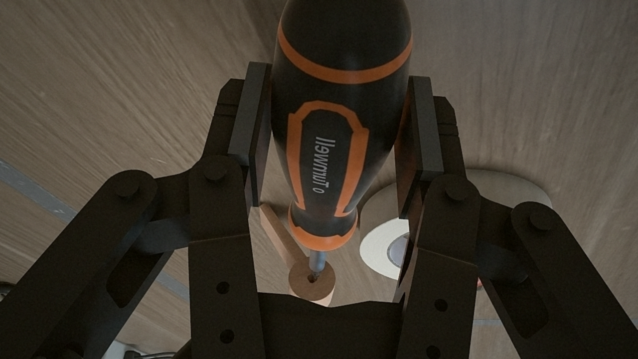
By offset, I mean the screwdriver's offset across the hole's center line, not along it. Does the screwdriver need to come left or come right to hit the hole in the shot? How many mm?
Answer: Left, 1.6 mm
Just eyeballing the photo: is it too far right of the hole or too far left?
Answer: It's too far right.
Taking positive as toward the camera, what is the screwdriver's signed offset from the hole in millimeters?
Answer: +1.6 mm
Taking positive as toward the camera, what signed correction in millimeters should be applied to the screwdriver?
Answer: -1.6 mm
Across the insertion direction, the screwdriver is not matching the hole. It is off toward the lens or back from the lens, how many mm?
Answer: Toward the lens, 1.6 mm.
